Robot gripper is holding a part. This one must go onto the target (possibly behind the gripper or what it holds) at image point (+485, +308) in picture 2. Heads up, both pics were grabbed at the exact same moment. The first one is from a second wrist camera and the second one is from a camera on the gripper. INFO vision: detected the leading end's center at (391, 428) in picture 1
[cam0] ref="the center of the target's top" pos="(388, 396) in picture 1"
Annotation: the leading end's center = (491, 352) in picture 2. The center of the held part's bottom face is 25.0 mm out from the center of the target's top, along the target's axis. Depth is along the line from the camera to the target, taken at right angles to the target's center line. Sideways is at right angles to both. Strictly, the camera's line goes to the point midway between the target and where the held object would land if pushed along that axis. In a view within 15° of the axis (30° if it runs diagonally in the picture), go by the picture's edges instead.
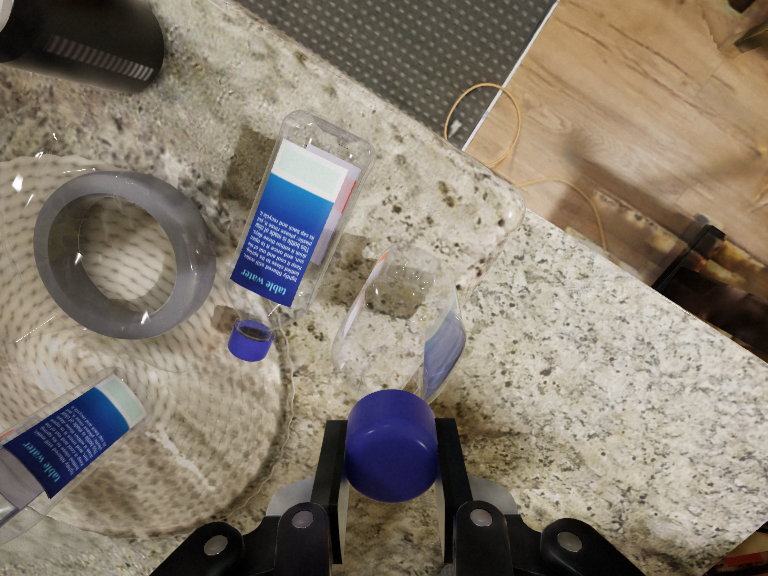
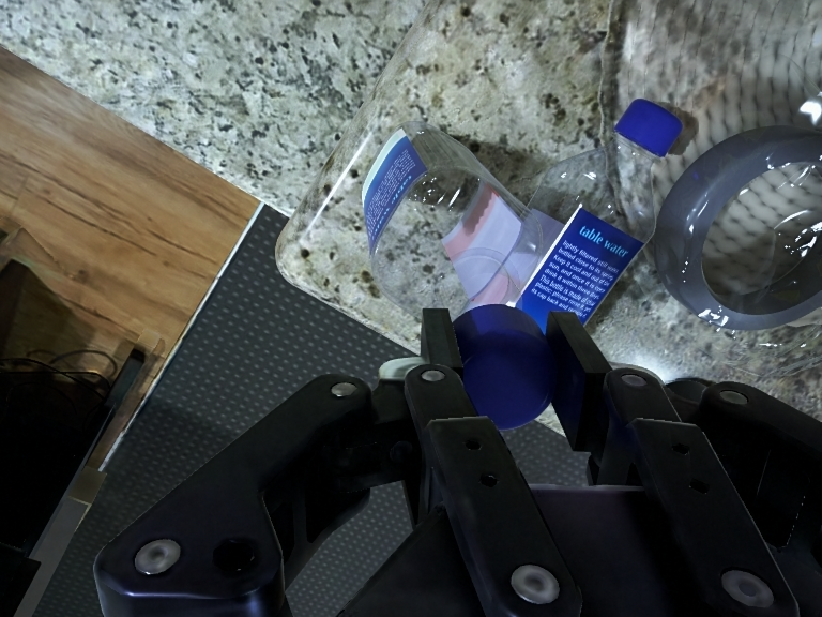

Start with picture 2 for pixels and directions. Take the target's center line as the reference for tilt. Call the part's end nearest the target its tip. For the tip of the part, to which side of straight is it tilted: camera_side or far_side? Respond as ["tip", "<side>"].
["tip", "far_side"]

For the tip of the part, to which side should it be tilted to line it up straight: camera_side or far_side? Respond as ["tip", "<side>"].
["tip", "camera_side"]

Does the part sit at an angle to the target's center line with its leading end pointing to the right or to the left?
Right
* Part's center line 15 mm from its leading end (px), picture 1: (391, 458)
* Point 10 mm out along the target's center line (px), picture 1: (385, 409)
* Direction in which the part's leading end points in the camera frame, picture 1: [0.02, -0.31, 0.95]
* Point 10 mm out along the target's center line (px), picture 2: (492, 322)
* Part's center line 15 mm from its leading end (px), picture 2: (500, 378)
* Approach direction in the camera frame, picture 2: [-0.12, -0.45, 0.89]
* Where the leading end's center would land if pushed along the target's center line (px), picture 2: (473, 313)
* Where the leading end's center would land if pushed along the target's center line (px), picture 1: (397, 392)
